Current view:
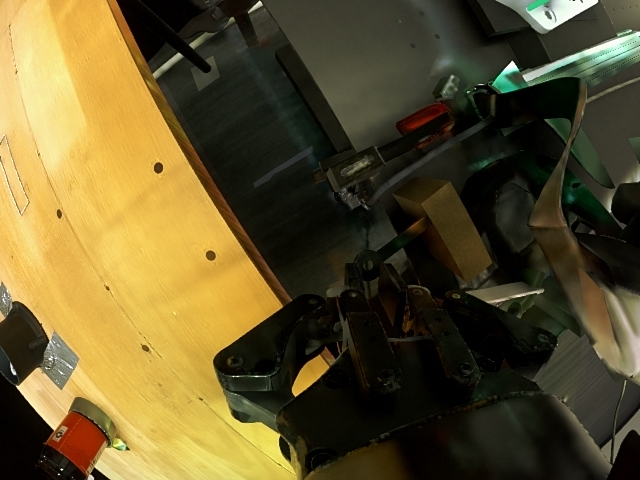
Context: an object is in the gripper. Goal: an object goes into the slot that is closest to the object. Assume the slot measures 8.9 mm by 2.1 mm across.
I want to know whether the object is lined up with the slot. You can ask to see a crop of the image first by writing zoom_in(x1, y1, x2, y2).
zoom_in(360, 180, 460, 280)
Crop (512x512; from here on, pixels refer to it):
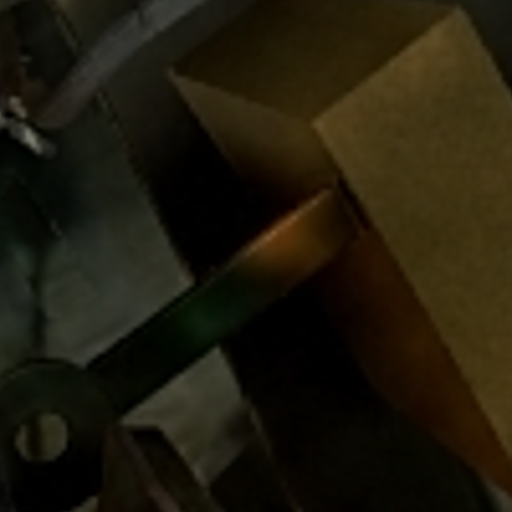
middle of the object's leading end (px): (346, 209)
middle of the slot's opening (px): (351, 201)
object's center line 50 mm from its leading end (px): (12, 464)
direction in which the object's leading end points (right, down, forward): [0.79, -0.60, -0.14]
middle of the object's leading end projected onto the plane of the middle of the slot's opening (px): (358, 199)
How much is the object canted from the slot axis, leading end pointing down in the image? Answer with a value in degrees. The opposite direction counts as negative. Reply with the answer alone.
0
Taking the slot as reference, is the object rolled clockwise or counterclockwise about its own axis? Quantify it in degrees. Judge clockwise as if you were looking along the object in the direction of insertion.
Unclear from this view: somewhere between 12° clockwise and 23° counterclockwise. I'd look again from closer, or from another side.
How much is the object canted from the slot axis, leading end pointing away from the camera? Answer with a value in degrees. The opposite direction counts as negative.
0
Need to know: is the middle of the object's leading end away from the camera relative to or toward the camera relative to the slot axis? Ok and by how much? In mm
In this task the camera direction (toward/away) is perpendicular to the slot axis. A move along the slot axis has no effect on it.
Can't tell exactly from this view: somewhere between 12.0 mm toward and 1.0 mm away. I'd look again from closer, or from another side.
